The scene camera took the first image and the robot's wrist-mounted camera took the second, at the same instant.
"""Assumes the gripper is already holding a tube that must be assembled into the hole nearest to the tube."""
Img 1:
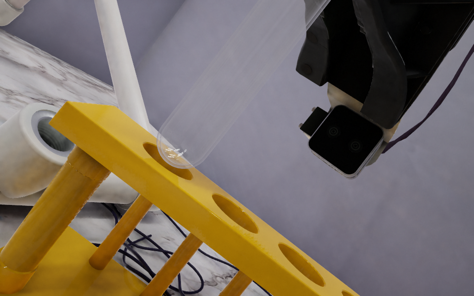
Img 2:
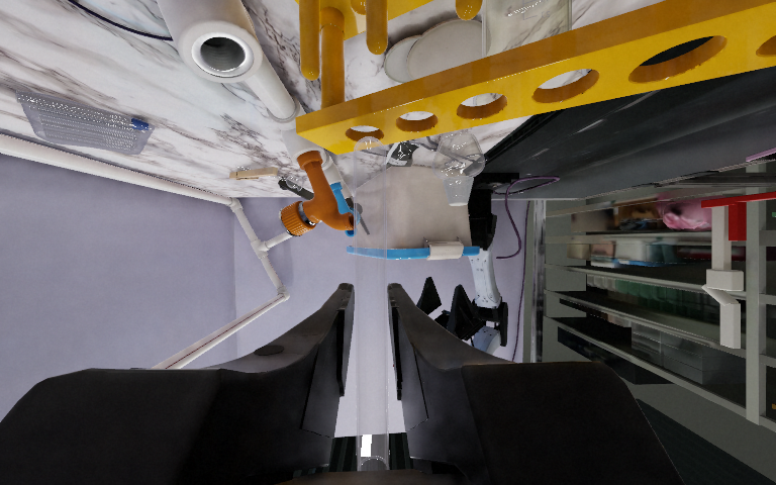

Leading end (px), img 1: [168, 162]
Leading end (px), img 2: [369, 138]

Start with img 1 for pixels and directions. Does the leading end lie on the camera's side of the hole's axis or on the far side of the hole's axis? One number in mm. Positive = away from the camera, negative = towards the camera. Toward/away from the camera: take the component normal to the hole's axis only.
-4.3
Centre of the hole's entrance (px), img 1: [168, 160]
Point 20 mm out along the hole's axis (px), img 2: [365, 169]
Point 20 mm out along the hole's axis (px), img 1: [201, 118]

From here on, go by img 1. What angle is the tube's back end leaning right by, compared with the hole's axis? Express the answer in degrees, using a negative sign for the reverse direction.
0.2
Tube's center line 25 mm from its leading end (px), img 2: [369, 179]
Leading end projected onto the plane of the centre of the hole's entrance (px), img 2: [369, 137]
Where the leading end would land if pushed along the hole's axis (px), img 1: [167, 163]

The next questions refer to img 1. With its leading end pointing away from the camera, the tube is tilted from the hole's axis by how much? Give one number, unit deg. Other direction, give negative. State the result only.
-0.4
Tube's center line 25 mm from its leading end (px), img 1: [210, 108]
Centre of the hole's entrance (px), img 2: [364, 135]
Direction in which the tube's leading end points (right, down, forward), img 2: [-0.01, -1.00, 0.00]
